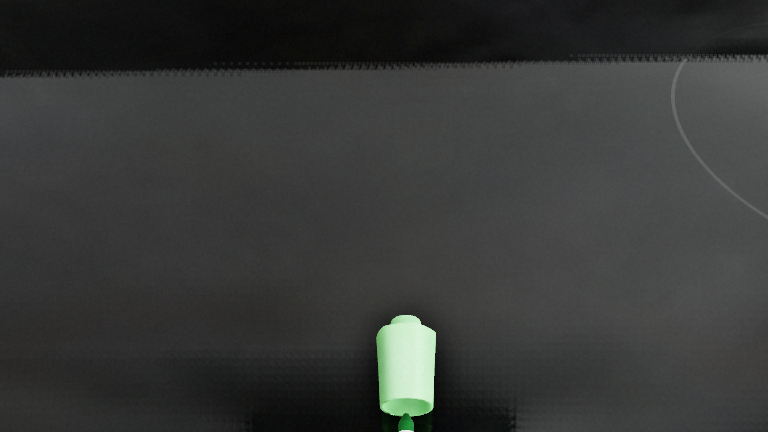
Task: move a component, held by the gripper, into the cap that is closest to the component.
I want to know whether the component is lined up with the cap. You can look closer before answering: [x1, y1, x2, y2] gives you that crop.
[360, 332, 460, 432]
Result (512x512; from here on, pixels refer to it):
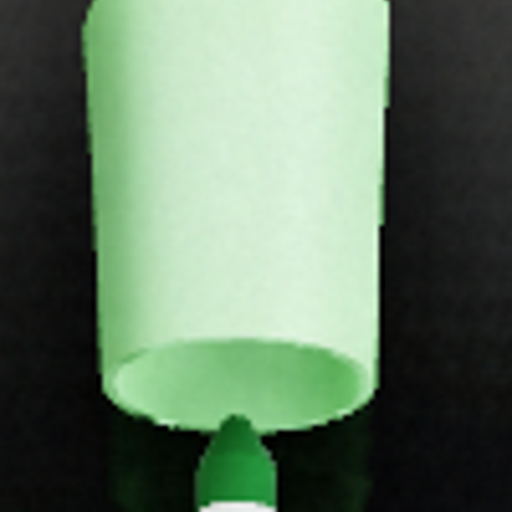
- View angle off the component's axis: 63°
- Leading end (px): [235, 420]
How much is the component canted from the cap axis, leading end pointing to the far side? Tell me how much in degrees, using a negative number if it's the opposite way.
8
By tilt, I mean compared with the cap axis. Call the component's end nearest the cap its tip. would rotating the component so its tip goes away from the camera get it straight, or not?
no
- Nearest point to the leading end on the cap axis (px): [238, 423]
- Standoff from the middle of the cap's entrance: 2 mm
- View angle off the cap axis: 70°
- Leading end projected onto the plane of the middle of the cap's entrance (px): [235, 383]
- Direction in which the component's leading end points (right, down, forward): [0.02, -0.70, 0.72]
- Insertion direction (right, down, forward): [0.02, -0.79, 0.62]
